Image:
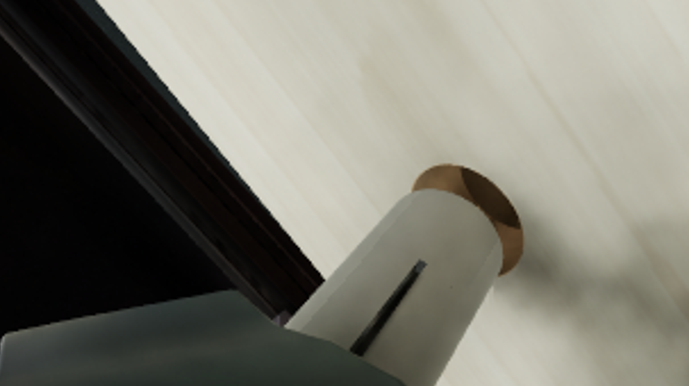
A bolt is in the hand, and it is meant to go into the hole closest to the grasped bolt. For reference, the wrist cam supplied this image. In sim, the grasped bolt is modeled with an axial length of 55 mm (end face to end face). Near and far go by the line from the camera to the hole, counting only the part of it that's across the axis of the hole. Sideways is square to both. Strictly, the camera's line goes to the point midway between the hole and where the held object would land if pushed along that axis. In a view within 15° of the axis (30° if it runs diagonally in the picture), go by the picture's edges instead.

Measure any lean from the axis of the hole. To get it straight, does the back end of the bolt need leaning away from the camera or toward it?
Away from the camera

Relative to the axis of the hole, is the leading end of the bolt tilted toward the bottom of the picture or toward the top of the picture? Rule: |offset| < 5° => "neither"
Up

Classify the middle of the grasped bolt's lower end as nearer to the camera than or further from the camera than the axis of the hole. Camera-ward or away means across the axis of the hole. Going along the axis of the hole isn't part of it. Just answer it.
Nearer

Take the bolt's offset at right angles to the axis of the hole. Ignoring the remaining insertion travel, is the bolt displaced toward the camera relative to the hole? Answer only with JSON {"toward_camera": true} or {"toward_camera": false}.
{"toward_camera": true}
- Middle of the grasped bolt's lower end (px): [446, 241]
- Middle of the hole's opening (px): [465, 223]
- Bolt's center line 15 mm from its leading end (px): [390, 318]
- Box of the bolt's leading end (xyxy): [389, 187, 504, 291]
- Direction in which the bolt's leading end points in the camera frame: [0.32, -0.61, 0.72]
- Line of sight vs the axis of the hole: 46°
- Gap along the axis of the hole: 6.3 mm
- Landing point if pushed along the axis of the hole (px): [473, 214]
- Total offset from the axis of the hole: 2.0 mm
